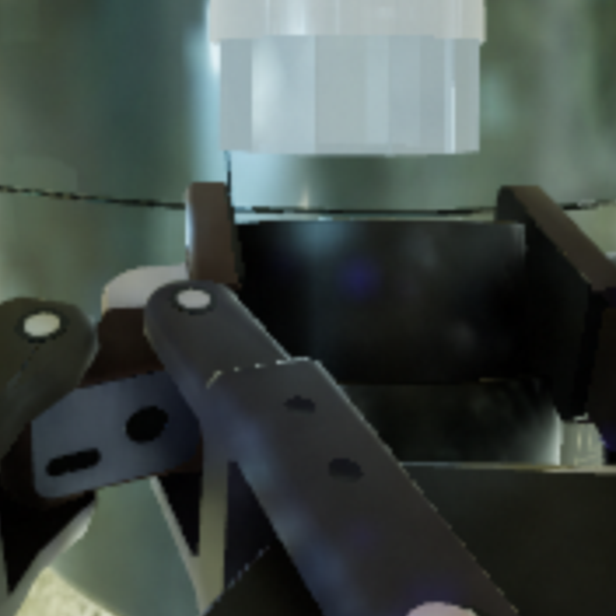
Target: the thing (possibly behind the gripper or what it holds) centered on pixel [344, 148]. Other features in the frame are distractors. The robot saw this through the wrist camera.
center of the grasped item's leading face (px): (370, 224)
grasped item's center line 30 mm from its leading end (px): (375, 416)
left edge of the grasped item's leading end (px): (225, 225)
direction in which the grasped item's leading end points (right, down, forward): [0.00, -0.99, 0.15]
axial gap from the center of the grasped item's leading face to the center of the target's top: 0.0121 m
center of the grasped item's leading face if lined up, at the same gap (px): (344, 223)
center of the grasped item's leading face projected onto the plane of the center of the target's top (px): (370, 148)
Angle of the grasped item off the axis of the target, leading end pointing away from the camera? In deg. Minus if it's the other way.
9.9
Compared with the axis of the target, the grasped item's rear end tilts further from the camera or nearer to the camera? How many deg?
nearer, 9.9 degrees
